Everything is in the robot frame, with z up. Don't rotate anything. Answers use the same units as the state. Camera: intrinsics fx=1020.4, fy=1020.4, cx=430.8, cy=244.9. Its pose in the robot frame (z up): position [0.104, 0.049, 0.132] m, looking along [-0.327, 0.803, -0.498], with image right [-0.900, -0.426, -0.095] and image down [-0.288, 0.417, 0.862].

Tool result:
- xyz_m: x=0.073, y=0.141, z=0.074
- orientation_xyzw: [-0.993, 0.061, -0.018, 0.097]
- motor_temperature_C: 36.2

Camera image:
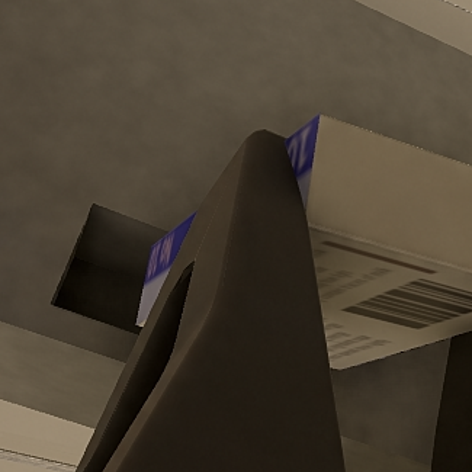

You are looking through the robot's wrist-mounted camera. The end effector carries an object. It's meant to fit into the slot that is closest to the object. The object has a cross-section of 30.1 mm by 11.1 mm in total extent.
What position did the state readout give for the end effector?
x=0.073, y=0.141, z=0.074
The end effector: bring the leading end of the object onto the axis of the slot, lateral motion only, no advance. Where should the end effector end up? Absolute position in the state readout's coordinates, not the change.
x=0.080, y=0.141, z=0.073
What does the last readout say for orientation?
[-0.993, 0.061, -0.018, 0.097]
